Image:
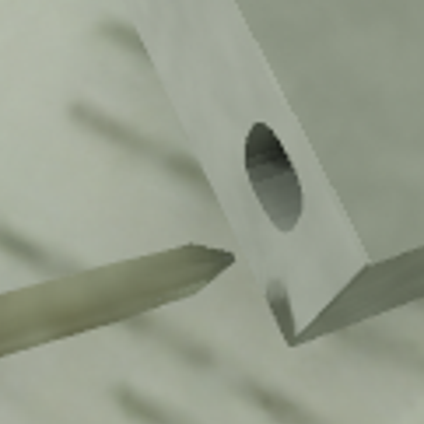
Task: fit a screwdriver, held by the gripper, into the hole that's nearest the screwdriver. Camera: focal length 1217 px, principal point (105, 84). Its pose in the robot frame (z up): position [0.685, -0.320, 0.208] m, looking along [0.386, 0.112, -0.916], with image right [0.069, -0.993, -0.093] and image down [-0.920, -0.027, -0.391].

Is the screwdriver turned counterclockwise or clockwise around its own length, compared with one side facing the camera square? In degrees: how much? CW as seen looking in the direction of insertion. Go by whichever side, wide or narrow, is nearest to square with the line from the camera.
Hard to tell from this view: somewhere between 1° clockwise and 32° counterclockwise. A closer look or another angle would help.
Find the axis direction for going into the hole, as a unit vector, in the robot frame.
[0.43, -0.86, -0.27]
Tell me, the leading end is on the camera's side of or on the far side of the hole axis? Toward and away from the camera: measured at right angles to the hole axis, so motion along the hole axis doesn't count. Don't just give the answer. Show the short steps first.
Leading end at (232, 258), hole at (272, 177)
Gap along the axis ≈ 4.4 mm
Pushed straight in, it lands at (269, 244)
Its miss has a component of 24.9 px away from the camera
Scale that way ≈ 3.94 px/mm
Offset = 24.9 / 3.94 = 6.3 mm
So: far side
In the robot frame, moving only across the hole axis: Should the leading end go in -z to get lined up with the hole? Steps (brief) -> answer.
Move down in the image ≈ -6.4 mm, along [-0.89, -0.36, -0.27]
Move away from the camera ≈ -6.3 mm, along [0.13, 0.35, -0.93]
z: -6.4 × -0.27 + -6.3 × -0.93 = 7.6 mm
So: no
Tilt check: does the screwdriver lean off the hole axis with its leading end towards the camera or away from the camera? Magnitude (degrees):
away, 11°
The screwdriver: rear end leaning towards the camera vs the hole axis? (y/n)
yes
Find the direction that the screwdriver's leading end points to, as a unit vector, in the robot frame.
[0.40, -0.80, -0.45]
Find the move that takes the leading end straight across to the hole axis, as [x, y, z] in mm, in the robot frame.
[4.9, 0.1, 7.5]
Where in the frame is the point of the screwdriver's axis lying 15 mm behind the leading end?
(107, 294)
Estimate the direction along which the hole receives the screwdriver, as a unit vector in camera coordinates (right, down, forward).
[0.91, -0.26, 0.31]
